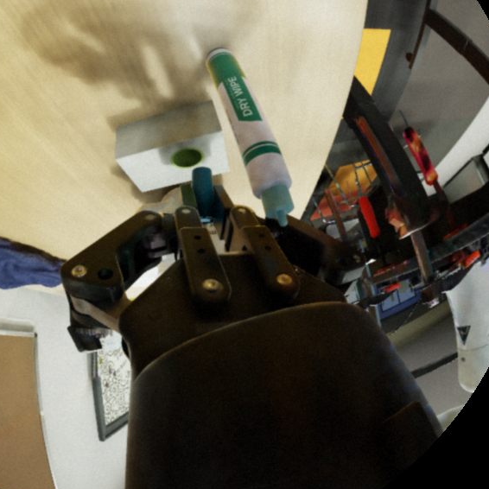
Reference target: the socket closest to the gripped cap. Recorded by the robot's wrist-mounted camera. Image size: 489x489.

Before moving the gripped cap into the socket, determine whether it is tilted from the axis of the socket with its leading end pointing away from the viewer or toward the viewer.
Toward

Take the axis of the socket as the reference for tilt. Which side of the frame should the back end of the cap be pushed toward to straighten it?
Right

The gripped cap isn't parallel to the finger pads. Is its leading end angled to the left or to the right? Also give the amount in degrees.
Right, 2°

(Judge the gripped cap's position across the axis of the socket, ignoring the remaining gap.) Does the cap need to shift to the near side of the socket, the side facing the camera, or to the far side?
near

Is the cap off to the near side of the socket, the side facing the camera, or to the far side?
far

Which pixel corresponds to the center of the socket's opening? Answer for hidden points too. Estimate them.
(187, 158)

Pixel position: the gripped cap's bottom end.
(201, 171)

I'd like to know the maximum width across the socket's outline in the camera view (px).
29 px

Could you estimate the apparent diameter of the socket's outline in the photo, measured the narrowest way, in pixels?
18 px

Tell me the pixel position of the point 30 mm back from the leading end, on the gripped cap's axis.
(203, 212)

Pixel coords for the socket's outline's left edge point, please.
(173, 161)

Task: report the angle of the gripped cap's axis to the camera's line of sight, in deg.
64°

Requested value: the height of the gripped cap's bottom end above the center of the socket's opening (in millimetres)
11.1 mm

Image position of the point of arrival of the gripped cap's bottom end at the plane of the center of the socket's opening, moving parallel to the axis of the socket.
(199, 158)

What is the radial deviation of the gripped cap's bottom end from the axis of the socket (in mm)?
8.6 mm
